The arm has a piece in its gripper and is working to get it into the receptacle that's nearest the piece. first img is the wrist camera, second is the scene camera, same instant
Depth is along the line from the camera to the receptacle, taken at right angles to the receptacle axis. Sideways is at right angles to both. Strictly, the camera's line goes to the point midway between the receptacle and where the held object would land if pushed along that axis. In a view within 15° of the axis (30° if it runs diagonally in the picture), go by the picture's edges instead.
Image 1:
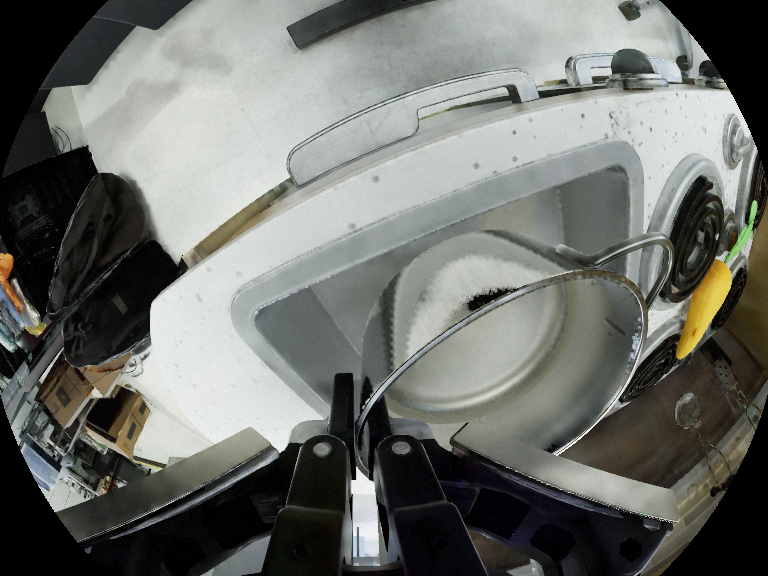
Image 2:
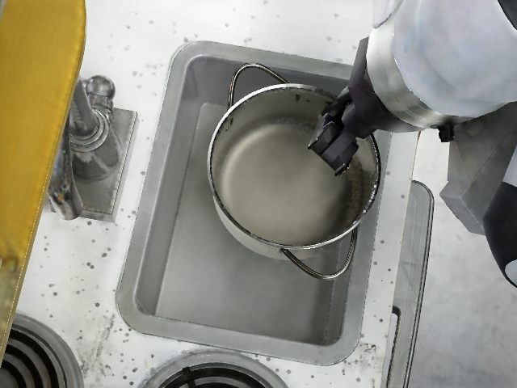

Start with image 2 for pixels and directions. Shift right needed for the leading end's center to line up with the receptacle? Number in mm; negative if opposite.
-20.1
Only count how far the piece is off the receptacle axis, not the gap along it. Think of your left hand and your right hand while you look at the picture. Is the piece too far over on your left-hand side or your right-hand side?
It's too far over on the right-hand side.
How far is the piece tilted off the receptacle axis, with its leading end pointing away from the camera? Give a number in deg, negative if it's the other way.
5
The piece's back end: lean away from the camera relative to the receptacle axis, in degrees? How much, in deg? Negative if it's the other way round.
-5
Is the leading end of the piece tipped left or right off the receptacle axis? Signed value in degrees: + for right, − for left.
-3
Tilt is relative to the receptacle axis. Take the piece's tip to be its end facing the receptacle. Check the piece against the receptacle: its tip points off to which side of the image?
Left
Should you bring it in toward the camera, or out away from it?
In toward the camera
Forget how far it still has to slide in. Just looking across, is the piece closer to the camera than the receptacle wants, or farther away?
farther away
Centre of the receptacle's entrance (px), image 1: (483, 345)
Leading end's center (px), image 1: (472, 333)
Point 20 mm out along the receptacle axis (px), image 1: (494, 370)
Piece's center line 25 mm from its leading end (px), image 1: (490, 365)
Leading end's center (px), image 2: (287, 189)
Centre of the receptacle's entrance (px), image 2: (261, 193)
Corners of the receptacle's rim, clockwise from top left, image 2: (190, 52), (381, 84), (338, 349), (131, 311)
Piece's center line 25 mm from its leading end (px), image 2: (290, 179)
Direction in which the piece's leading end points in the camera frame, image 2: [-0.06, 0.29, 0.95]
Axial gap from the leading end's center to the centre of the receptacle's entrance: 6.6 mm
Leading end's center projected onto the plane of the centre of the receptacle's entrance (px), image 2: (287, 192)
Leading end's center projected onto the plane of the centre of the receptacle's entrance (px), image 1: (469, 326)
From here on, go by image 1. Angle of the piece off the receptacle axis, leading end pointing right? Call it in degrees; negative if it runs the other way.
-5
